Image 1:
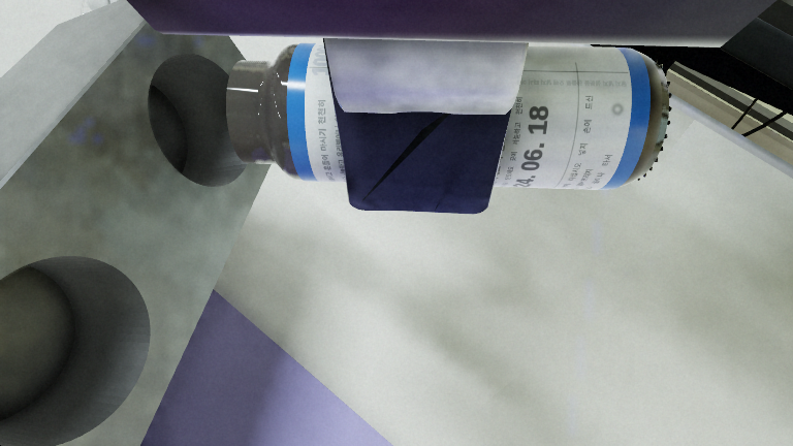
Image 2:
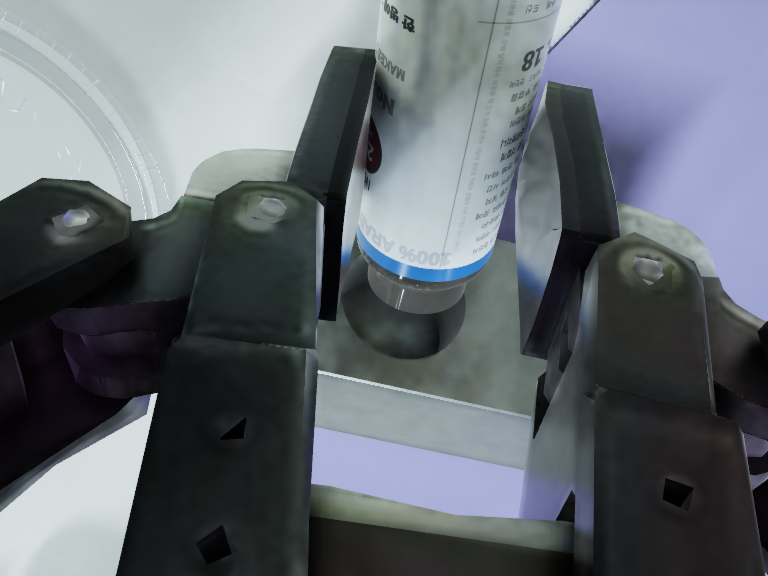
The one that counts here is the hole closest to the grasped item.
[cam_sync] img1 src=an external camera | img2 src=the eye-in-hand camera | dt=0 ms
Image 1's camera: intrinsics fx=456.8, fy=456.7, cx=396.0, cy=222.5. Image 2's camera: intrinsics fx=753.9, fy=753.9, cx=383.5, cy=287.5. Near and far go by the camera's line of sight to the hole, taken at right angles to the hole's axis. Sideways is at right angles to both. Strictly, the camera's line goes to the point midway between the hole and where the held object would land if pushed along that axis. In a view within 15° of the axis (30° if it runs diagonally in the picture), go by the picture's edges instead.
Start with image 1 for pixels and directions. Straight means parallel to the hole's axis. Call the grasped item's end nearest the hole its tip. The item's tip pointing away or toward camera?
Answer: toward

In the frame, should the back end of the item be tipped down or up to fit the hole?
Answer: up

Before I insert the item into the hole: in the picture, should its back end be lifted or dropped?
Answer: Lifted

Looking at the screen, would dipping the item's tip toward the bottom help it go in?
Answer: Yes
